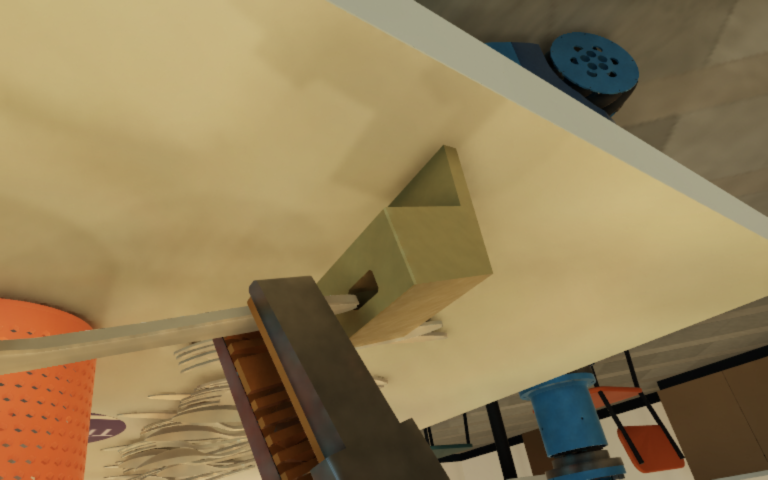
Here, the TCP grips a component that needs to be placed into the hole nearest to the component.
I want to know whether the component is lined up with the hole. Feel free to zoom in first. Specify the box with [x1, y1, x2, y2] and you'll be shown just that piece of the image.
[300, 250, 410, 360]
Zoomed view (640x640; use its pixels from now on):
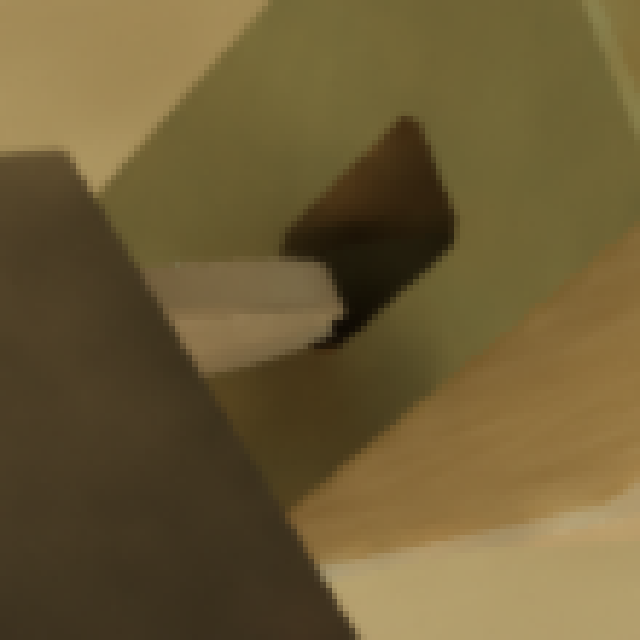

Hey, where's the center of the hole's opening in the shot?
[365, 239]

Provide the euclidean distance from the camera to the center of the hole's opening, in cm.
14.1 cm

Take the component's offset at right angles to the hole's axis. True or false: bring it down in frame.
False

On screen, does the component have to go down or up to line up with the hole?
Up

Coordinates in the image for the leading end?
[328, 302]

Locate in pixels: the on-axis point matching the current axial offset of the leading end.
[327, 244]

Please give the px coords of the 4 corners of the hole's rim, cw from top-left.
[275, 240], [413, 105], [463, 237], [319, 365]

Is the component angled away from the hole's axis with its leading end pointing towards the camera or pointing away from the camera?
Away

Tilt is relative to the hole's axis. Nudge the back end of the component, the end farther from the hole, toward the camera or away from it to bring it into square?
Away from it

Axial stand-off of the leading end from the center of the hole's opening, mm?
2.2 mm

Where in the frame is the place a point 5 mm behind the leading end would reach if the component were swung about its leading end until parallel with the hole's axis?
[240, 316]

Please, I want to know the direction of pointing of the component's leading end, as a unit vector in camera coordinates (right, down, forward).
[0.66, -0.02, 0.75]
